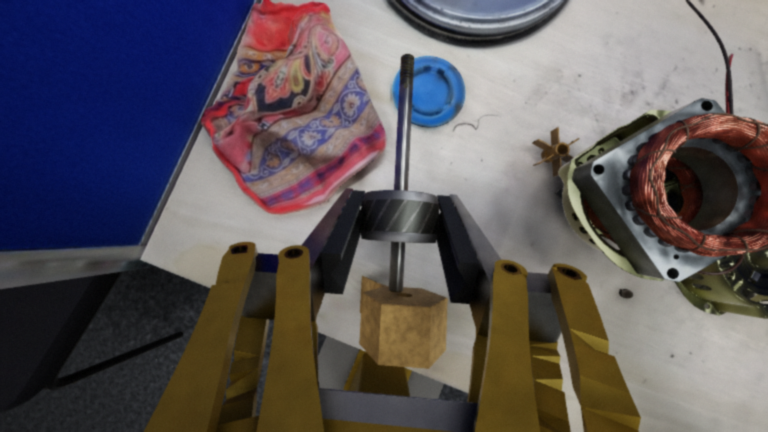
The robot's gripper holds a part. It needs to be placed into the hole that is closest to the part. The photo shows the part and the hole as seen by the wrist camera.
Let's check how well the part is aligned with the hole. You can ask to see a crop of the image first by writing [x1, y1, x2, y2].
[370, 240, 470, 340]
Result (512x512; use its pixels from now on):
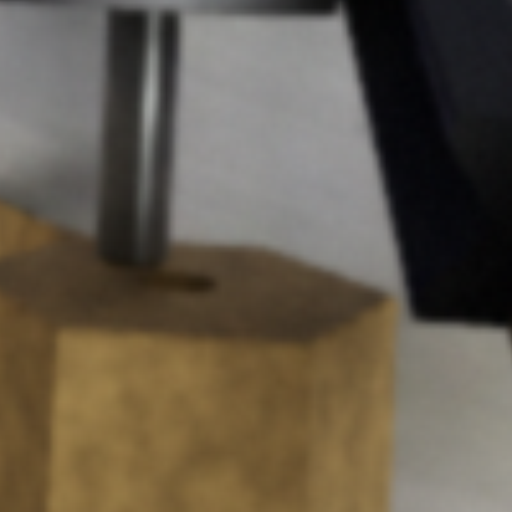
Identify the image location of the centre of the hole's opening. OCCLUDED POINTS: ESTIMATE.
[176, 281]
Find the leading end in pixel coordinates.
[131, 260]
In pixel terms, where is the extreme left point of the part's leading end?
[94, 257]
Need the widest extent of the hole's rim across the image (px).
78 px
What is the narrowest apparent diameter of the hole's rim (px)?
19 px
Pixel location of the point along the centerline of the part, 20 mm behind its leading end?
[141, 79]
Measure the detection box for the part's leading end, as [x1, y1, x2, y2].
[94, 251, 168, 269]
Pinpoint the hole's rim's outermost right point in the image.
[216, 284]
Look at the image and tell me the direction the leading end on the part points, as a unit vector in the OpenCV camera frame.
[-0.05, 1.00, -0.06]
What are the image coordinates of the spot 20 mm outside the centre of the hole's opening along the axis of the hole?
[184, 104]
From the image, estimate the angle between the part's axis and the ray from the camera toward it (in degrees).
77.3°
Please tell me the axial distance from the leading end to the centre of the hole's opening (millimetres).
3 mm
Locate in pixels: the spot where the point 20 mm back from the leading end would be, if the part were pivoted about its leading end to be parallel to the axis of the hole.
[140, 79]
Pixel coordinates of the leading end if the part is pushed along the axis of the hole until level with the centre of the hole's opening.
[130, 287]
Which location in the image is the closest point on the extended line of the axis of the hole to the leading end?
[178, 255]
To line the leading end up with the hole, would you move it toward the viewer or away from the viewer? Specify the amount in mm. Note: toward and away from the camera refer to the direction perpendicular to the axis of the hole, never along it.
Can't tell exactly from this view: probably between 4 mm toward and 6 mm away. A closer look or another angle would help.
